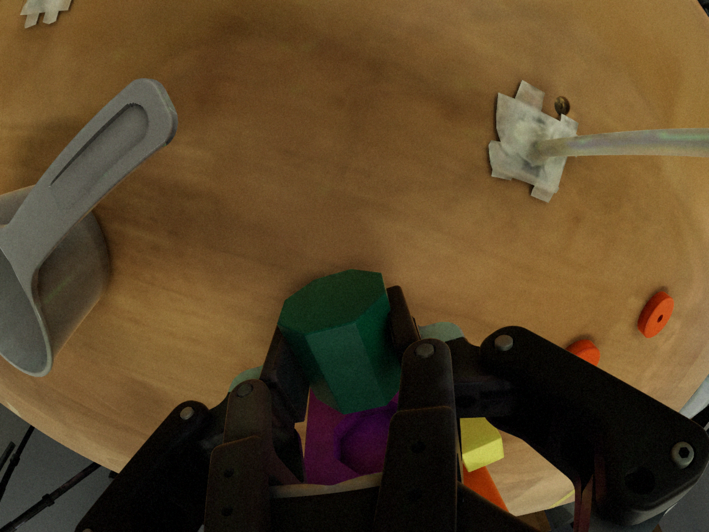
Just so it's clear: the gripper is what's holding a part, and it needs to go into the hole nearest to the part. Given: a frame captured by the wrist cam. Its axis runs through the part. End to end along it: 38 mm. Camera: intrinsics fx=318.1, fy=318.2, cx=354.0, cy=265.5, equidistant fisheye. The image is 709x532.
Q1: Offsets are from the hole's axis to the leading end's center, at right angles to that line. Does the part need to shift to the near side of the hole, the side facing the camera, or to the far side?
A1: near

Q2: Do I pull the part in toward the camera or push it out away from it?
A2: Pull it in toward the camera, 8.8 mm.

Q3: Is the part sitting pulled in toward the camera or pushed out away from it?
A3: Pushed out away from the camera, 8.8 mm.

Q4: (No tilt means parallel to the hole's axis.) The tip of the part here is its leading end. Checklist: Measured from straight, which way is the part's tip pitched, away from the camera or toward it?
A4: The tip is pitched 3° toward the camera.

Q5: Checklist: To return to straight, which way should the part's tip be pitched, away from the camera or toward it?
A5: The tip should be pitched 3° away from the camera.

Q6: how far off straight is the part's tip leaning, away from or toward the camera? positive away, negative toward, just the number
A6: -3°

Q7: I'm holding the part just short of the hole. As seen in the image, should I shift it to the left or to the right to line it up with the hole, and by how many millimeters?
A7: To the left, 5.0 mm
